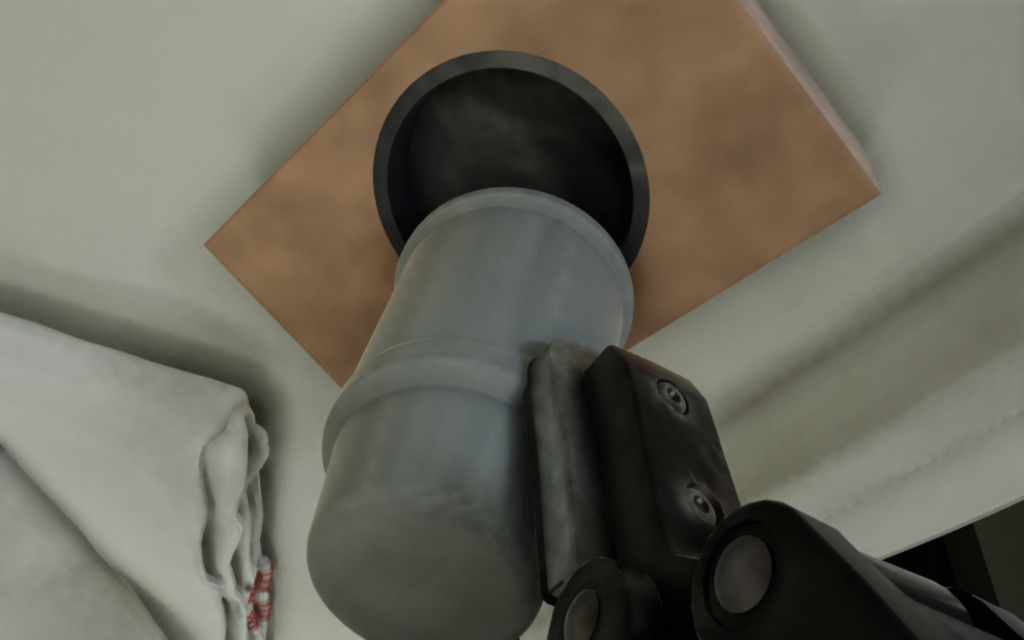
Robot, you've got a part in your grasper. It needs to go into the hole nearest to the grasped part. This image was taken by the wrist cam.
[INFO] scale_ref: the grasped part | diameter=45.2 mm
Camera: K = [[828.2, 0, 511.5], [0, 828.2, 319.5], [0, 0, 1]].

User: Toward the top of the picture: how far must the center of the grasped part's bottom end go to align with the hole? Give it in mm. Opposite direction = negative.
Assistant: +16

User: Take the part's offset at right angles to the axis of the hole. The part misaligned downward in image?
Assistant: Yes

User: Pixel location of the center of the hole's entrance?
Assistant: [505, 198]

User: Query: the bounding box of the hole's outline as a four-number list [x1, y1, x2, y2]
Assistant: [387, 68, 632, 311]

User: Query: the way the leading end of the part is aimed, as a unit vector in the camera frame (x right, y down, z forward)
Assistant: [0.15, -0.51, 0.85]

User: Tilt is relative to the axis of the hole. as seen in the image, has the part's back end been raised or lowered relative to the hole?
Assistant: it's been lowered.

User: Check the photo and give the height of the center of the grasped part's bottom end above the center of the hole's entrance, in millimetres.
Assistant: 9 mm

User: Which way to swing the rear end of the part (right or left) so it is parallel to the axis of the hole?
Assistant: Left

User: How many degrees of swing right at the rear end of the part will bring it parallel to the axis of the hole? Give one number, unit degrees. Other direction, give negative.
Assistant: -6

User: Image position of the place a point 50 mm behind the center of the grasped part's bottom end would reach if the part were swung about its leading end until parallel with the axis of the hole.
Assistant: [421, 454]

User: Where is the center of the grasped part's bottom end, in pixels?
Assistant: [513, 297]
